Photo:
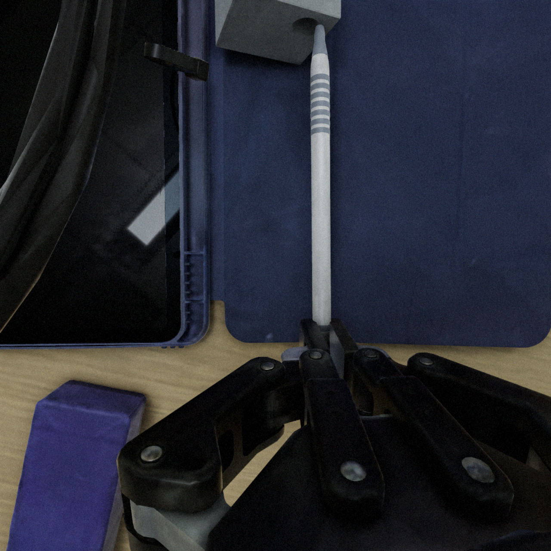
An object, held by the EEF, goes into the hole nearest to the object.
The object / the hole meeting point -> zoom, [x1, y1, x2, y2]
[270, 0, 380, 110]
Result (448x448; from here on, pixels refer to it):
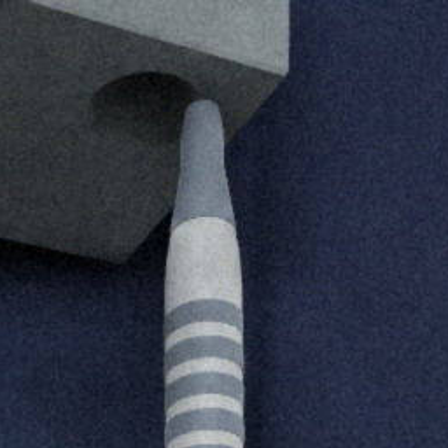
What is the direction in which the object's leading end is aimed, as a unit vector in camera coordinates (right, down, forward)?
[-0.02, -1.00, -0.04]
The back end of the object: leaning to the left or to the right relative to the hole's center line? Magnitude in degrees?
0.6° right
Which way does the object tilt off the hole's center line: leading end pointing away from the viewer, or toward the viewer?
Away
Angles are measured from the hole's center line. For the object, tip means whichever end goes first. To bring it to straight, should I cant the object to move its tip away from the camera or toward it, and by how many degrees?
Tip toward the camera, 1.9°
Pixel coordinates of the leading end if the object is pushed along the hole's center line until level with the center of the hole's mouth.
[201, 87]
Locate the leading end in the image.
[201, 106]
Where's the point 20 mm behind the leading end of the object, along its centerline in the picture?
[203, 284]
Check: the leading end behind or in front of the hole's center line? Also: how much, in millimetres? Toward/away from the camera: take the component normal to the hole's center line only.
3.4 mm in front
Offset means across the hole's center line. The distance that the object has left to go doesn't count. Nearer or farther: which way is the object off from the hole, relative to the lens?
Nearer
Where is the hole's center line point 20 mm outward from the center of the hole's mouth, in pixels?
[144, 288]
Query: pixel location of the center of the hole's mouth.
[144, 111]
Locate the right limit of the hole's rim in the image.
[203, 107]
